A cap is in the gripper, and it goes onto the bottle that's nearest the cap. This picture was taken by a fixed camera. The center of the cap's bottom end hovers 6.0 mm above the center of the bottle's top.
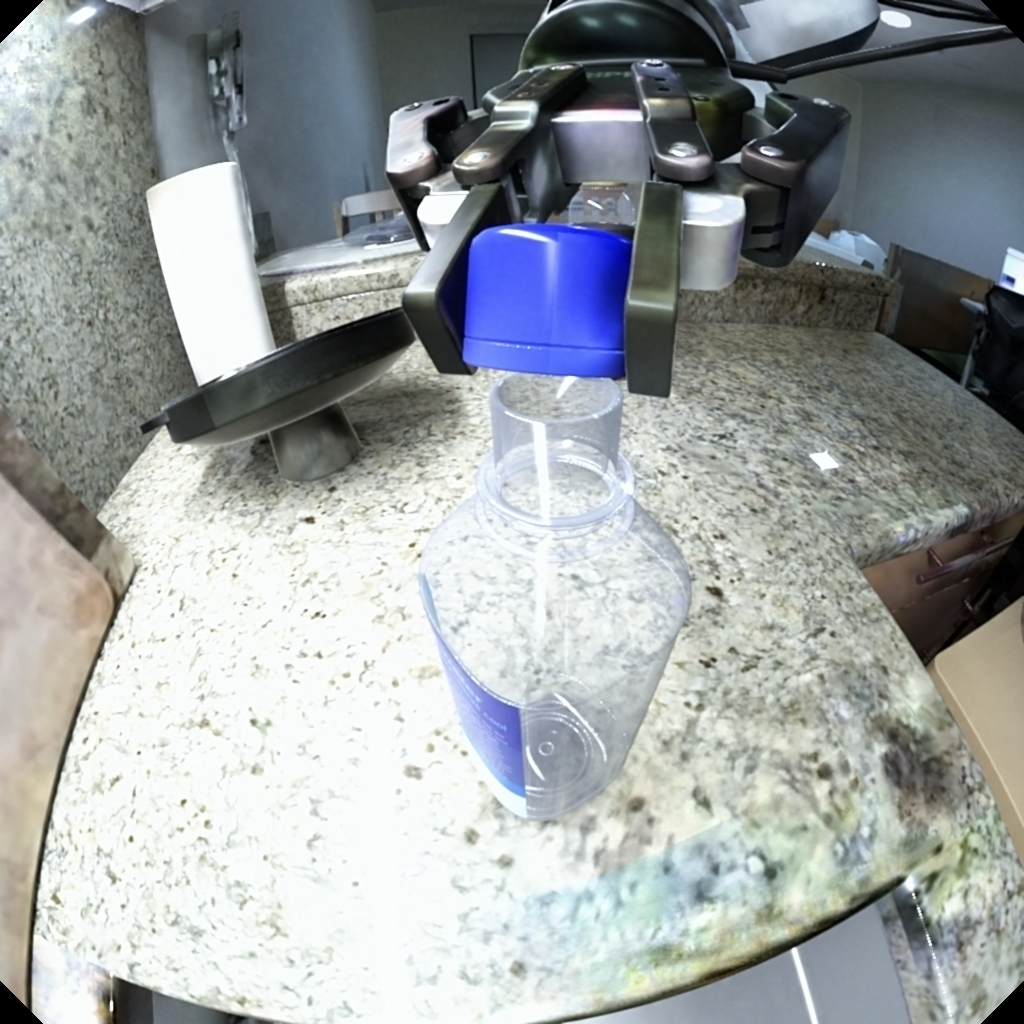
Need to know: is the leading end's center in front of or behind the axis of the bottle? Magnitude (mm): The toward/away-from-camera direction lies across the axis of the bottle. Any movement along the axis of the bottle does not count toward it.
1.5 mm in front
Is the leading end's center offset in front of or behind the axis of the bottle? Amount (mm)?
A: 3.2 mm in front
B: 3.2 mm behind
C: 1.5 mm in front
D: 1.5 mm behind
C
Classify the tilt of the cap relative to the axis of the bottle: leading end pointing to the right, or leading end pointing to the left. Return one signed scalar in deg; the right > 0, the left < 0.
-4
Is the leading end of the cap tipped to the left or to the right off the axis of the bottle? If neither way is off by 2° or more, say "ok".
left
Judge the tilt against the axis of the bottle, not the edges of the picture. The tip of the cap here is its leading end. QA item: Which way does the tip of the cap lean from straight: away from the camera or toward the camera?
The tip leans 17° toward the camera.
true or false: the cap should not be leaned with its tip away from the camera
false
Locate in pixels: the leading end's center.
(549, 364)
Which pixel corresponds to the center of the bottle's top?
(556, 391)
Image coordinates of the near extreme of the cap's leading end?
(551, 376)
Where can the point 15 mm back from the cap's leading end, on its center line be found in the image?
(555, 282)
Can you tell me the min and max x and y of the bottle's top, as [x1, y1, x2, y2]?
[489, 365, 623, 424]
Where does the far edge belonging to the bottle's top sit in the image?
(555, 365)
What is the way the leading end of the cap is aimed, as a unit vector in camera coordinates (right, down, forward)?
[-0.05, 0.91, 0.41]
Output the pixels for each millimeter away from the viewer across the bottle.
2.3
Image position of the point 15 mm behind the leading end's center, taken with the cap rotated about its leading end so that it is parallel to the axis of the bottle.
(549, 283)
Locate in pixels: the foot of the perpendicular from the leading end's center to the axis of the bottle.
(556, 361)
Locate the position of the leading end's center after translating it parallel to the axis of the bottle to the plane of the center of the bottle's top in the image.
(549, 394)
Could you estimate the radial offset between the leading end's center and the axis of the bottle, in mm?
1.9
